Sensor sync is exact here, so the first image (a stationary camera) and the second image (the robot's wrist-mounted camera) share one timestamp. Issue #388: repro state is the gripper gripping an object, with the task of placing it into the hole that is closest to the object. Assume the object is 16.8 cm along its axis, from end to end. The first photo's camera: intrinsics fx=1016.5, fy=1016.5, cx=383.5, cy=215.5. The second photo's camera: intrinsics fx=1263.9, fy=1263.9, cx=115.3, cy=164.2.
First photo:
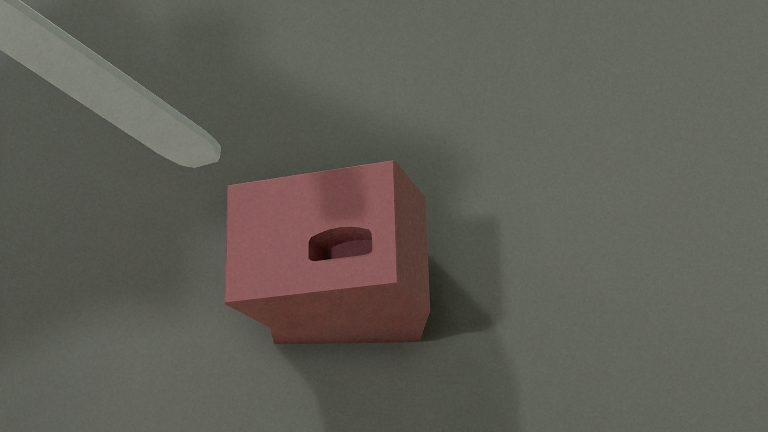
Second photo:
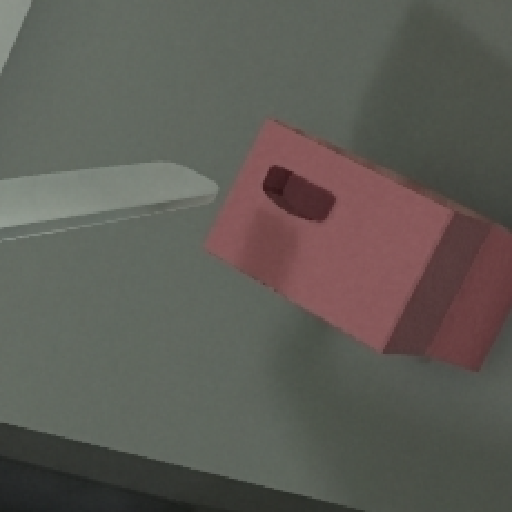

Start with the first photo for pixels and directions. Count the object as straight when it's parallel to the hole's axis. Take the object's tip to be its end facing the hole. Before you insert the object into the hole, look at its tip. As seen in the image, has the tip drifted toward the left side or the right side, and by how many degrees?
The right side, 11 degrees

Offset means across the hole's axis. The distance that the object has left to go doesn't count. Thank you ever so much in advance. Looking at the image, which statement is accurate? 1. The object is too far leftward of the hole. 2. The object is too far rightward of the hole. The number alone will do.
1

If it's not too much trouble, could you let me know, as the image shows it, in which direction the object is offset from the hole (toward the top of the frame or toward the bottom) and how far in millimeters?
Toward the top of the frame, 0.7 mm

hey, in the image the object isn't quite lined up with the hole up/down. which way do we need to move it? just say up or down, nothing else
down

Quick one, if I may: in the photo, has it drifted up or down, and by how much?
Up, 0.7 mm

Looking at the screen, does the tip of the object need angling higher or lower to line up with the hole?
Higher
